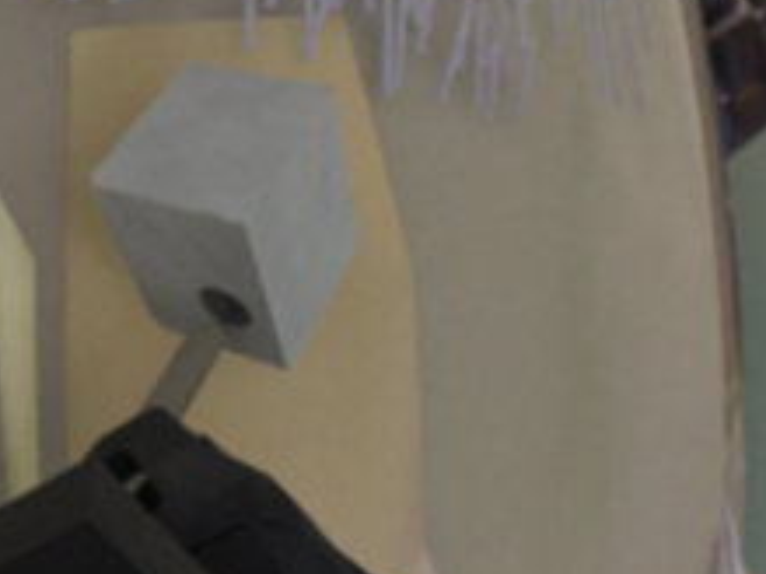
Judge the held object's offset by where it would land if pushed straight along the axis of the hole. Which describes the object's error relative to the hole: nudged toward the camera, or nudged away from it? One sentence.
It's nudged away from the camera.
